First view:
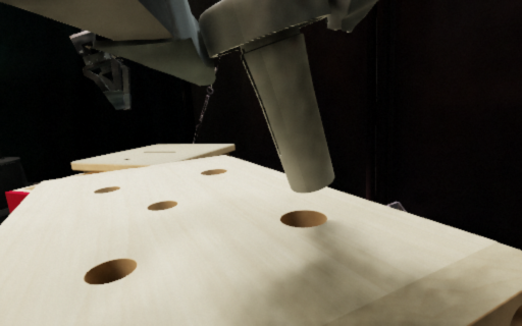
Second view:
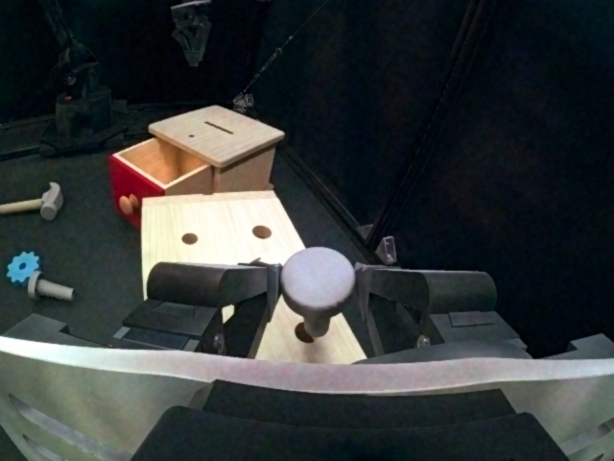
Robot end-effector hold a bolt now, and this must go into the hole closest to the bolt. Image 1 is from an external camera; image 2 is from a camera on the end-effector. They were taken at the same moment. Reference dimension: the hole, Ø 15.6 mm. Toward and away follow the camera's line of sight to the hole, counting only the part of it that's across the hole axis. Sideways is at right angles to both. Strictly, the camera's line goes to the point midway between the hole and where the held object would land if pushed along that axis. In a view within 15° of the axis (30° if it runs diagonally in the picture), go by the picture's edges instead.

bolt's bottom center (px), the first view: (312, 182)
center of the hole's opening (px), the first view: (303, 218)
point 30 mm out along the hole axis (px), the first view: (299, 129)
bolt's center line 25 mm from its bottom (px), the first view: (290, 107)
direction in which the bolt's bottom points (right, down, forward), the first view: [0.32, 0.89, 0.32]
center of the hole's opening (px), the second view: (306, 332)
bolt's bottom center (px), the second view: (316, 326)
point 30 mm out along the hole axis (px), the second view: (320, 305)
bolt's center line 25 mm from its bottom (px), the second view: (317, 307)
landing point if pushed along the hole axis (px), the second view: (311, 337)
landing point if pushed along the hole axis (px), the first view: (313, 221)

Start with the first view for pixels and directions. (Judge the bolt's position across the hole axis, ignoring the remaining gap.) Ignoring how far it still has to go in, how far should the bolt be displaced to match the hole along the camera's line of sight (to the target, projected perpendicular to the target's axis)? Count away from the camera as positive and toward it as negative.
+3 mm

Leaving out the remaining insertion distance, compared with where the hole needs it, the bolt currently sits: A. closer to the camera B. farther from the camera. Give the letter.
A

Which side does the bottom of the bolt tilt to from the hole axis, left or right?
right

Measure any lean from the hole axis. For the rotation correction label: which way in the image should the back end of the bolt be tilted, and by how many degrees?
Right, 13°

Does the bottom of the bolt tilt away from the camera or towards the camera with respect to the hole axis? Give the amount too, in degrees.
11° away

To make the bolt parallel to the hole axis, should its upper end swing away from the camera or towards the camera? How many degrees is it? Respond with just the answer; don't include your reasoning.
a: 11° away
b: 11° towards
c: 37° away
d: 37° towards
a

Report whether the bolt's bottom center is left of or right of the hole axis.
right

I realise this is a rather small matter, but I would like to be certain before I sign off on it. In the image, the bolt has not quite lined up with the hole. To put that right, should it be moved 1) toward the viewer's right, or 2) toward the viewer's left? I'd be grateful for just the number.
2

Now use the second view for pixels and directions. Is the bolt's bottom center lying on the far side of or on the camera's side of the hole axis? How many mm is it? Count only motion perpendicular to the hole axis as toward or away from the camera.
2 mm to the camera's side

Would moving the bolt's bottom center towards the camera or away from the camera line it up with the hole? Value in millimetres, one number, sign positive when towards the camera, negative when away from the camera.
-2
